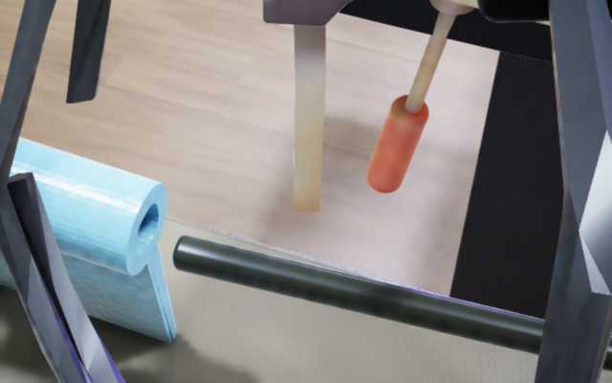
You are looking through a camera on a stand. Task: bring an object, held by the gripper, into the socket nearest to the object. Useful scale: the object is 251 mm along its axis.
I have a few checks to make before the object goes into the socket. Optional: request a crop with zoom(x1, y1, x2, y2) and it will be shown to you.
zoom(90, 160, 280, 350)
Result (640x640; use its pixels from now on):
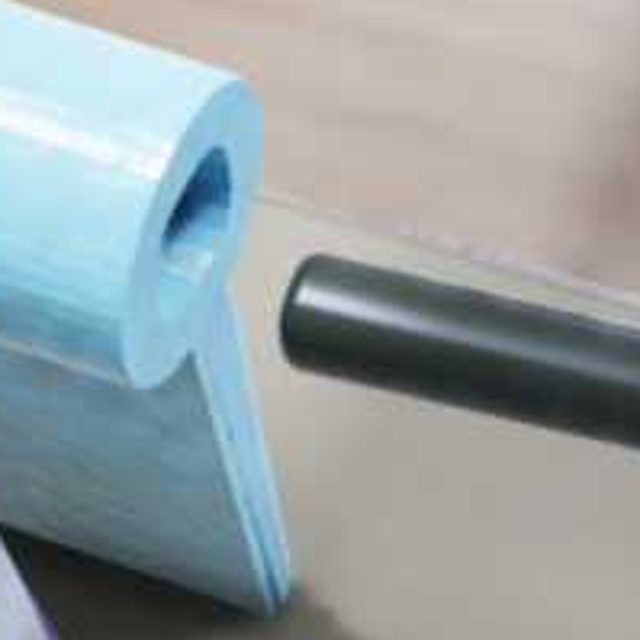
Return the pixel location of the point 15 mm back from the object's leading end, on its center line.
[494, 355]
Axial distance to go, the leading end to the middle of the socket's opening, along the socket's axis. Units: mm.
7.1 mm
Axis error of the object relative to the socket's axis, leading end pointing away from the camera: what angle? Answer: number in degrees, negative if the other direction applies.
-3.2
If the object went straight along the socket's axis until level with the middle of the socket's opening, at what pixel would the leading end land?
[196, 276]
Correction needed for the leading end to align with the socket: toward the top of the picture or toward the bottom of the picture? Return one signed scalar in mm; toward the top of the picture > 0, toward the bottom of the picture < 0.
2.7
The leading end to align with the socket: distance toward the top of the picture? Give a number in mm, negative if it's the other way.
2.7
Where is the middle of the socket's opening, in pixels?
[193, 234]
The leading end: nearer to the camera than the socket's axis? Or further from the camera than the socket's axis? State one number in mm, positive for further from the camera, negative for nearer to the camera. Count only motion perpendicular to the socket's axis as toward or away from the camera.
3.6
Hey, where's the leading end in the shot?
[289, 306]
